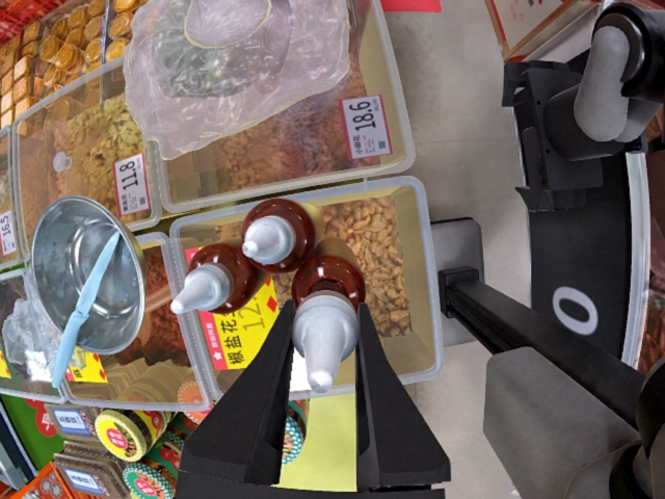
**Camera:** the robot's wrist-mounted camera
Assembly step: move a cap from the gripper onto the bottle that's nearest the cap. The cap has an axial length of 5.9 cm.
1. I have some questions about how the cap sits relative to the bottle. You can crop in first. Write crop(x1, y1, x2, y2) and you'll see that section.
crop(190, 240, 400, 450)
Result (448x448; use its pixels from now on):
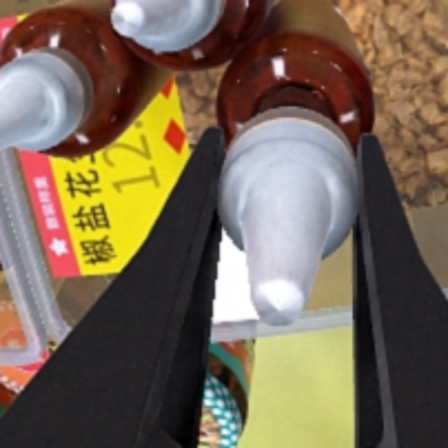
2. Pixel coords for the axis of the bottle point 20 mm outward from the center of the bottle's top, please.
(287, 165)
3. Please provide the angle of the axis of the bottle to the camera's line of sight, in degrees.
16.8
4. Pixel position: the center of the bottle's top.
(291, 141)
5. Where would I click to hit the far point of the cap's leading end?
(282, 228)
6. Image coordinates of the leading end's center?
(290, 169)
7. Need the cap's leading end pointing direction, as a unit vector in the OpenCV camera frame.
[0.01, -0.13, 0.99]
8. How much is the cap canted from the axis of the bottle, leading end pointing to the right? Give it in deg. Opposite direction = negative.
-1.1
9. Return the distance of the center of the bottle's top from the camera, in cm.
19.1 cm
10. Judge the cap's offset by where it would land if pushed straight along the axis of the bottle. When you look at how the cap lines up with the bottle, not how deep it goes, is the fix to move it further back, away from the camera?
Yes
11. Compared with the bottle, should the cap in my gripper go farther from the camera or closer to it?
It should go farther from the camera.
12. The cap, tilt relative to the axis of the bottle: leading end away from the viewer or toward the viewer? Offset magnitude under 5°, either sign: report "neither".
neither
